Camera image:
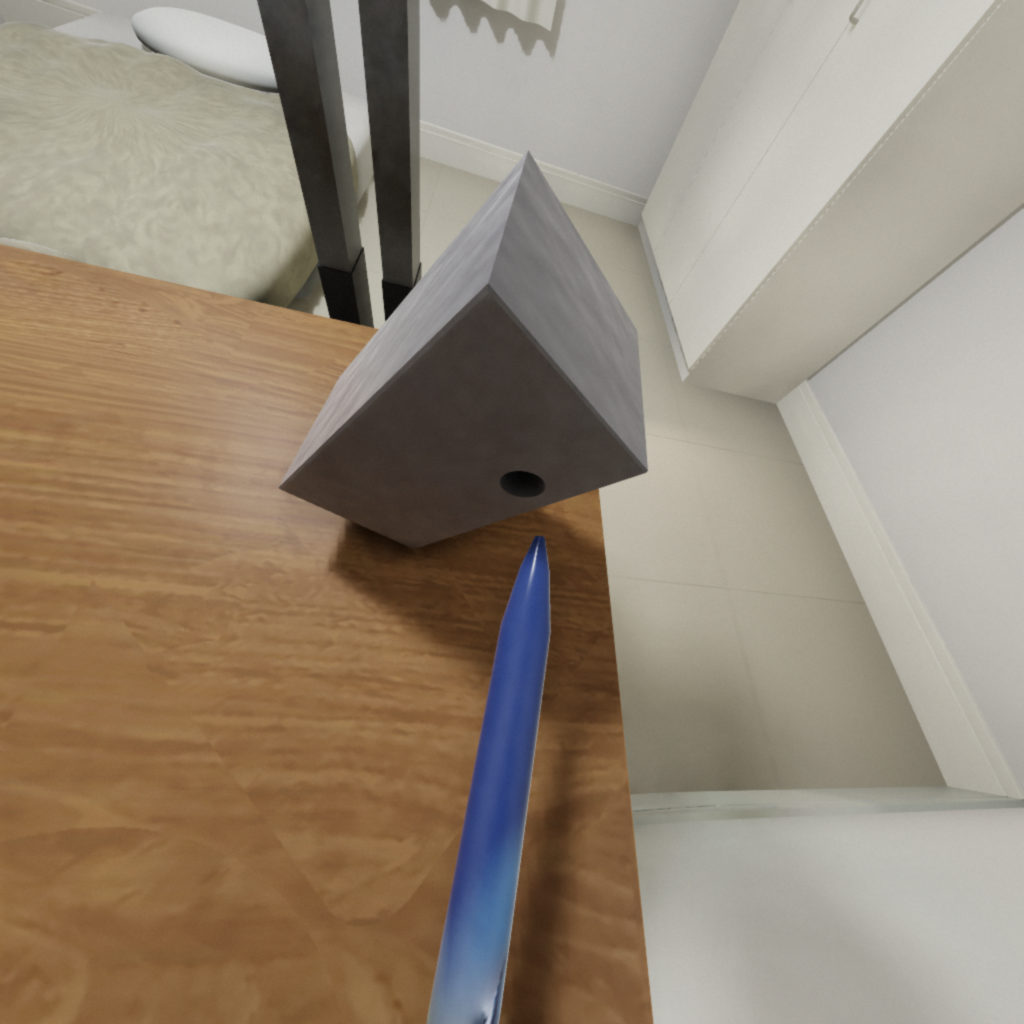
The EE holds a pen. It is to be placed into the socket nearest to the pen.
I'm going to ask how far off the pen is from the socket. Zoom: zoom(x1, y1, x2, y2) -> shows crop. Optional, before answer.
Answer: zoom(420, 430, 740, 750)
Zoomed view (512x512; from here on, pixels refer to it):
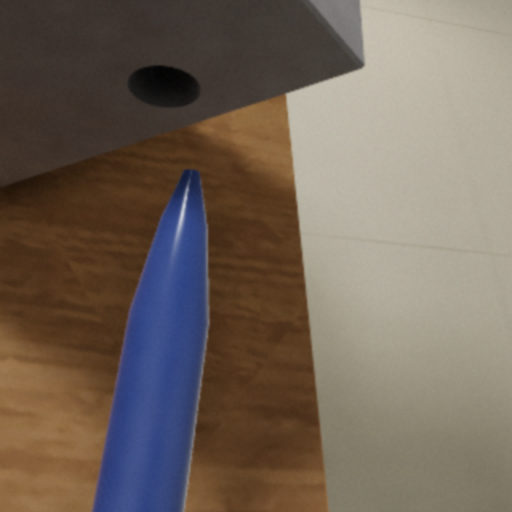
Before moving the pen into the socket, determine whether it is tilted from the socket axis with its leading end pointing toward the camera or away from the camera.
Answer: Toward
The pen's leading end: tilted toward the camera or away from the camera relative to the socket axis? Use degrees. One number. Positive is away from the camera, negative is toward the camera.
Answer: -13
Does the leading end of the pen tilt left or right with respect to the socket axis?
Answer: Right
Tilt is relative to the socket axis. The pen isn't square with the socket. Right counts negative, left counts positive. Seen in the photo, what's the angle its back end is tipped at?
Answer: 3°
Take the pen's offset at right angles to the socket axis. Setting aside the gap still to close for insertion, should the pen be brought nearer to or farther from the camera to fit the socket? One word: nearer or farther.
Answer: farther
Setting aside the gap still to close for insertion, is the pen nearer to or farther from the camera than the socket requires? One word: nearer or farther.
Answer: nearer
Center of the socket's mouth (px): (163, 87)
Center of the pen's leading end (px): (191, 171)
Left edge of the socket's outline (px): (127, 83)
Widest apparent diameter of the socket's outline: 74 px
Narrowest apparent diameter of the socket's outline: 41 px
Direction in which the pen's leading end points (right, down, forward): [0.18, -0.94, 0.28]
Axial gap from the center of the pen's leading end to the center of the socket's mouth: 16.0 mm
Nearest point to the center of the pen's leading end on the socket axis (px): (151, 173)
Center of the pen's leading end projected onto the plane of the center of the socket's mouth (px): (200, 83)
